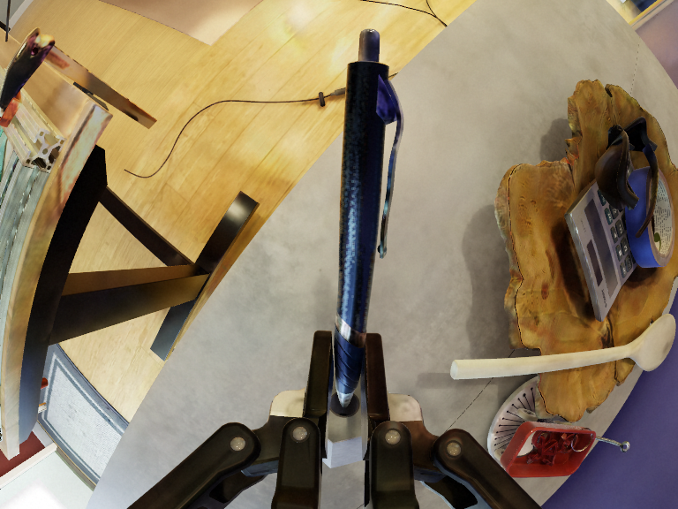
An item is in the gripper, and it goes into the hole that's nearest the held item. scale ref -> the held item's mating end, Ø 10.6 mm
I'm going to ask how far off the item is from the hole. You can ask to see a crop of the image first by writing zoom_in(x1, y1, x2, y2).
zoom_in(300, 350, 410, 460)
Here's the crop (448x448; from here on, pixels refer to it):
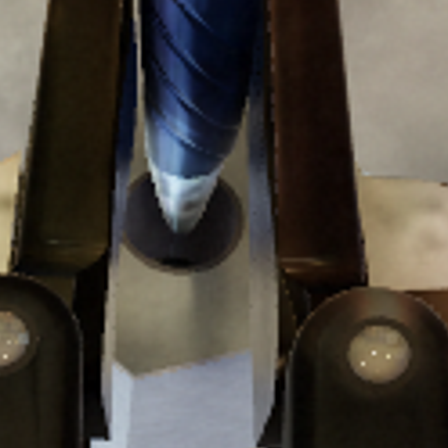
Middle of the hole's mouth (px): x=179, y=218
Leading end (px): x=181, y=224
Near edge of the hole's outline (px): x=173, y=267
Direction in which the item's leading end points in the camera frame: [-0.04, 0.89, 0.45]
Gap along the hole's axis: 1.5 mm
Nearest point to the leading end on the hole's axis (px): x=180, y=212
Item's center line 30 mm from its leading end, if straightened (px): x=199, y=86

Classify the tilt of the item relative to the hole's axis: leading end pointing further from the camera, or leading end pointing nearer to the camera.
Nearer

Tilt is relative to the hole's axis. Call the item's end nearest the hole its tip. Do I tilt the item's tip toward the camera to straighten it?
No.
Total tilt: 8°
